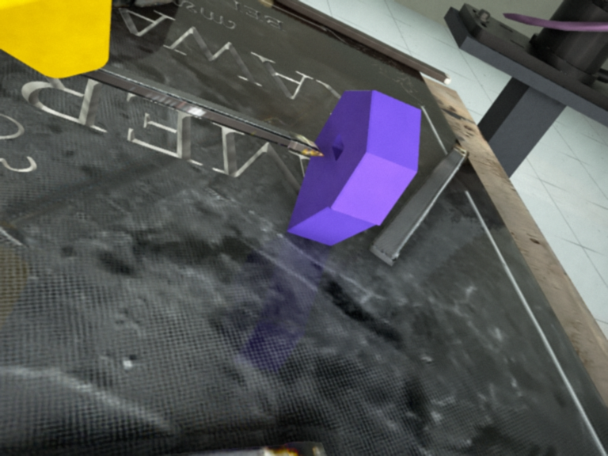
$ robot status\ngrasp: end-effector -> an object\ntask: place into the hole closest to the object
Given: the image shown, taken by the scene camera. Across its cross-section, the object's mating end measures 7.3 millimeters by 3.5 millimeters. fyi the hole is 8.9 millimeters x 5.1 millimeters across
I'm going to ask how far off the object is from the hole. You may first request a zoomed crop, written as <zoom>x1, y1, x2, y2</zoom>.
<zoom>230, 70, 380, 220</zoom>
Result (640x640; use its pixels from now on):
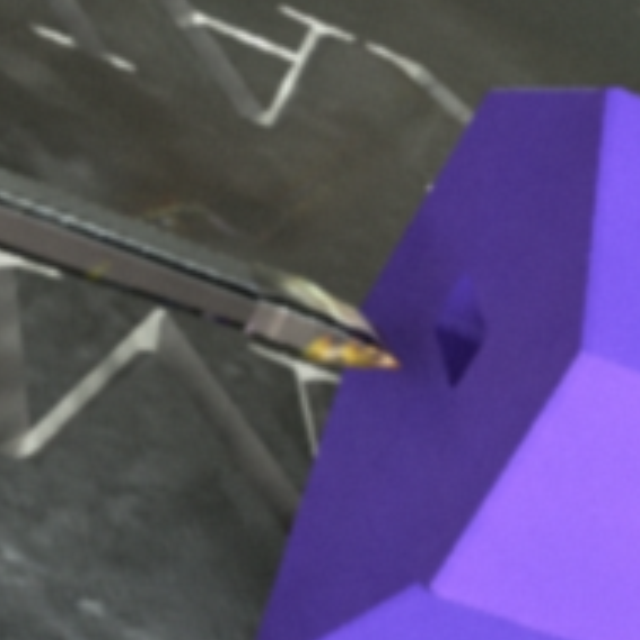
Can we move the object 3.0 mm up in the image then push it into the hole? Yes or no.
No. Roll the object 10° clockwise, as seen from its back end. Then make that move, and guide it straight in.
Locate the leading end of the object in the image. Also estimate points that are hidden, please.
(388, 348)
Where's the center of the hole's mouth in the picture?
(459, 328)
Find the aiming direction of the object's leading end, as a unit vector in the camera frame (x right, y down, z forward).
[0.88, 0.27, 0.38]
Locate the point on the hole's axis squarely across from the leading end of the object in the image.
(401, 306)
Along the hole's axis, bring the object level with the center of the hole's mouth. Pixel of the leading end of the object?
(446, 370)
